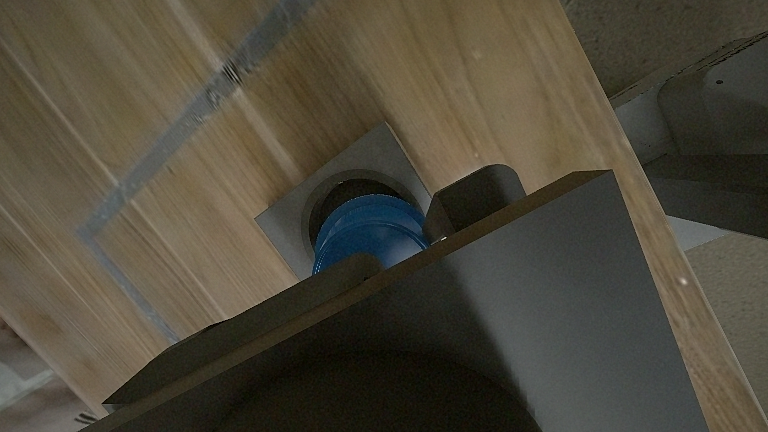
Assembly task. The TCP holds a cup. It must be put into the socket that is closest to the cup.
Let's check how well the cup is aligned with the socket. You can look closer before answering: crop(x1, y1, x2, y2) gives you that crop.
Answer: crop(240, 90, 500, 350)
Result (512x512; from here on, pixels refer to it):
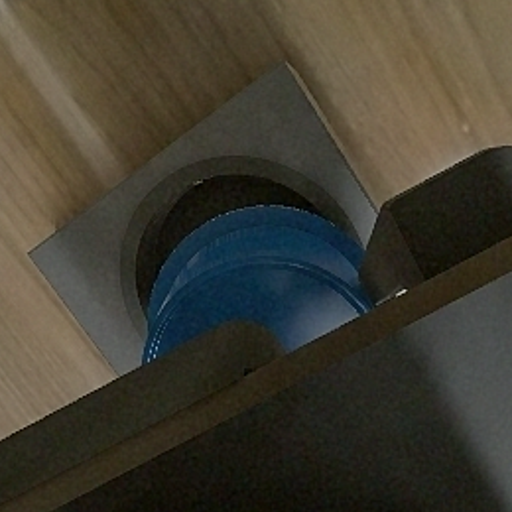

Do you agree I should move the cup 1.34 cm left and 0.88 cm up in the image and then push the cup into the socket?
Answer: Not yet. Tilt the cup's tail end 11 deg left and 6 deg down in the image, pivoting on its leading end. Then make that move, and guide it straight in.

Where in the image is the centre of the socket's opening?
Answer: x=239, y=286

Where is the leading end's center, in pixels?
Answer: x=269, y=323

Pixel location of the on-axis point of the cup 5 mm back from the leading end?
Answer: x=269, y=328

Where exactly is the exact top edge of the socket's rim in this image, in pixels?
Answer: x=236, y=174

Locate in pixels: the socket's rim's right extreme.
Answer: x=352, y=293

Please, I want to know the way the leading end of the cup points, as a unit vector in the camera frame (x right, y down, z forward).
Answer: [-0.02, -0.14, 0.99]

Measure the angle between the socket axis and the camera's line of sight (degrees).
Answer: 24 deg

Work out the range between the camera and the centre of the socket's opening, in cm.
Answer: 16.8 cm

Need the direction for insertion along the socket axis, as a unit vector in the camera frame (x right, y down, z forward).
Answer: [0.17, -0.24, 0.96]

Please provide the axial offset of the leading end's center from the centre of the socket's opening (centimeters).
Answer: 1.11 cm

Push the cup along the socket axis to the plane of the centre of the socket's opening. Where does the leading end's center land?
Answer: x=275, y=311

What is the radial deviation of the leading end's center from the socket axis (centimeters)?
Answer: 1.60 cm
